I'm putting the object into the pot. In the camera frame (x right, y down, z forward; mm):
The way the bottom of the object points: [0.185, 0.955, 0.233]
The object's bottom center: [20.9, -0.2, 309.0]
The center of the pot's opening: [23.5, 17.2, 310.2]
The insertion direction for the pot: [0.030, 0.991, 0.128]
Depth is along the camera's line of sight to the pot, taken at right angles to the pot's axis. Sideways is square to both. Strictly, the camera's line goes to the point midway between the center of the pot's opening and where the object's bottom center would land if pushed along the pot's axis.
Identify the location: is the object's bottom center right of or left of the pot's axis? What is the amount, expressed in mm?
2.2 mm left

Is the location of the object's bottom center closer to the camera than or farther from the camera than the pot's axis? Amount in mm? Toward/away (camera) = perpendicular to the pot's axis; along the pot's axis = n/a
0.9 mm farther

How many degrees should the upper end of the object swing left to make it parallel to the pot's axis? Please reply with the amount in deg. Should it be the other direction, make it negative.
-9

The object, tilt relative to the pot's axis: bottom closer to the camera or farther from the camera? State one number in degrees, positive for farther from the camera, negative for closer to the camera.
7
